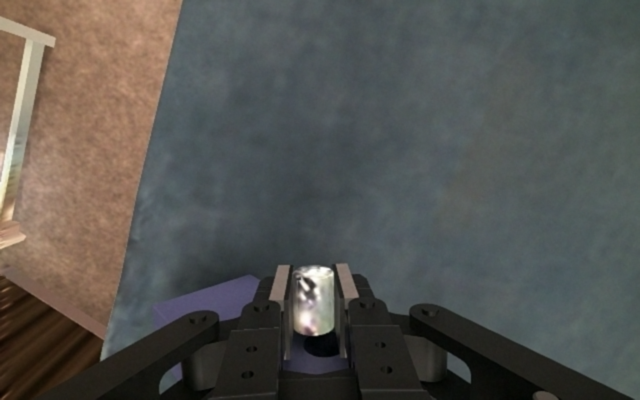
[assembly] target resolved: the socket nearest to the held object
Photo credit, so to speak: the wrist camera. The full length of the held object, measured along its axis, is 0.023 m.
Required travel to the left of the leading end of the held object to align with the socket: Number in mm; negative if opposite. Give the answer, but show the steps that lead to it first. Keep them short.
Leading end at [314, 325], socket at [325, 343]
Gap along the axis ≈ 8.3 mm
Pushed straight in, it lands at [314, 343]
Its miss has a component of 11.1 px to the left
Scale that way ≈ 2.41 px/mm
Offset = 11.1 / 2.41 = 4.6 mm
Final answer: -4.6

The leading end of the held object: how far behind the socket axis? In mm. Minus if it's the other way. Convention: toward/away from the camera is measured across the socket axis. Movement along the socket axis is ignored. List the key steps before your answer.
Leading end at [314, 325], socket at [325, 343]
Gap along the axis ≈ 8.3 mm
Pushed straight in, it lands at [314, 343]
Its miss has a component of 0.1 px toward the viewer
Scale that way ≈ 1.43 px/mm
Offset = 0.1 / 1.43 = 0.1 mm
Final answer: -0.1
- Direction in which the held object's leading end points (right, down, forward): [0.01, 0.99, 0.13]
